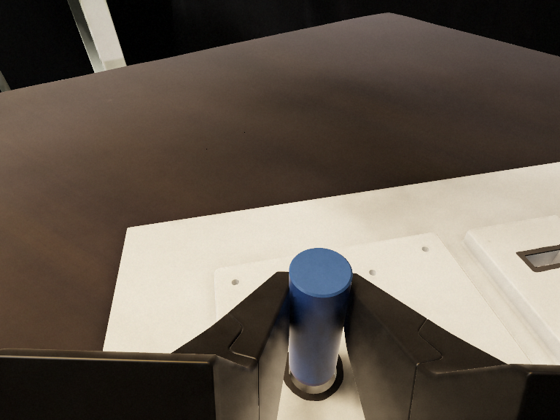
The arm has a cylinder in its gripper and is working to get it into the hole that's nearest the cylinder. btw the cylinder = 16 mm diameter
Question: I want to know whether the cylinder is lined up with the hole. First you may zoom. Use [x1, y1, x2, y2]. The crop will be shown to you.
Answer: [210, 200, 430, 420]
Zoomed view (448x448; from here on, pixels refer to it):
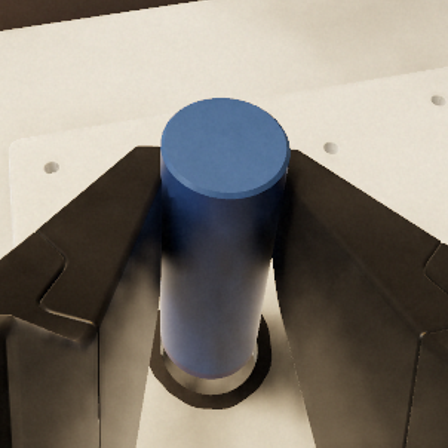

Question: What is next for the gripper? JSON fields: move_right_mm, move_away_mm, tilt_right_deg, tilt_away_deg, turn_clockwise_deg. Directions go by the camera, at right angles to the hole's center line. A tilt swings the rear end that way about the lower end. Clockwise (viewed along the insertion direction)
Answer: {"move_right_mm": 0.2, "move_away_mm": 1.6, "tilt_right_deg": -2, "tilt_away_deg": 0, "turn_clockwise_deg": 0}

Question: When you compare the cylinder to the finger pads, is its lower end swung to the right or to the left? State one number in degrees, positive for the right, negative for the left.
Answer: 0

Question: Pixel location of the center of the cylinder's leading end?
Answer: (208, 331)

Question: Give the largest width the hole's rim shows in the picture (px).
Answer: 99

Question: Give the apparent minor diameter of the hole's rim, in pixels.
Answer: 94

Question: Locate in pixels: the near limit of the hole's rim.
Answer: (207, 395)

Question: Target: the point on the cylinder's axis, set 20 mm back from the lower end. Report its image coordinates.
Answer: (213, 267)

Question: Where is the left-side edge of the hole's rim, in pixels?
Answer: (160, 340)

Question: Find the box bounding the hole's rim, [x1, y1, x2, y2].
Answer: [160, 298, 257, 394]

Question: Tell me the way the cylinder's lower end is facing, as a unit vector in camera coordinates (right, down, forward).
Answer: [0.02, 0.76, 0.66]

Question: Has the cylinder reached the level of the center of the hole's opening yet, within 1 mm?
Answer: no

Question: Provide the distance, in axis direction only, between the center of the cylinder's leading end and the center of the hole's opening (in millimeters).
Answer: 7.9

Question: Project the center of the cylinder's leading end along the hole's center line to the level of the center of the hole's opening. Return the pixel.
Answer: (207, 353)

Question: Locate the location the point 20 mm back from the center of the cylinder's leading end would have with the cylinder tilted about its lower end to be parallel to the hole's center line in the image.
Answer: (210, 267)
